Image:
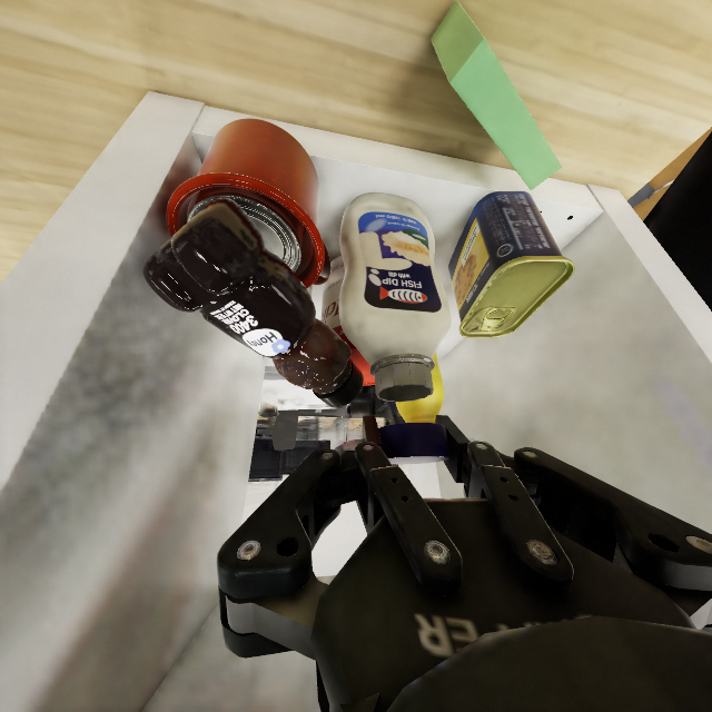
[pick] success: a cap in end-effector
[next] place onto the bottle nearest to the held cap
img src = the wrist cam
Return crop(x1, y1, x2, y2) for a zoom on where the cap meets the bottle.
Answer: crop(350, 360, 470, 480)
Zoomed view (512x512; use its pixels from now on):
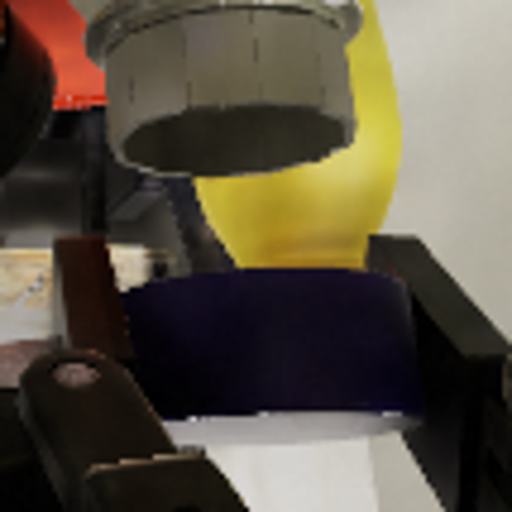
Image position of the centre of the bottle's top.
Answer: (231, 144)
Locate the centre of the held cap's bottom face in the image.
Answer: (250, 298)
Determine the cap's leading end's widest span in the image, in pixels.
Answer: 306
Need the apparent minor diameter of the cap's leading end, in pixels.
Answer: 63
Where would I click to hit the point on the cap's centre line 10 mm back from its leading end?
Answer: (258, 375)
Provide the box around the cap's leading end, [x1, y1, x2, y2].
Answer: [101, 261, 407, 327]
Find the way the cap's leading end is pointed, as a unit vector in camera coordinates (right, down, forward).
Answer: [-0.01, -0.89, 0.47]
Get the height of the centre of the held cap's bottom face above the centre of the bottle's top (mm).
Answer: 21.2
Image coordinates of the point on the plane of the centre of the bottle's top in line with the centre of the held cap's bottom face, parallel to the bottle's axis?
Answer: (235, 148)
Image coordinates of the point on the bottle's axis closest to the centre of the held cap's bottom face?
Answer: (247, 296)
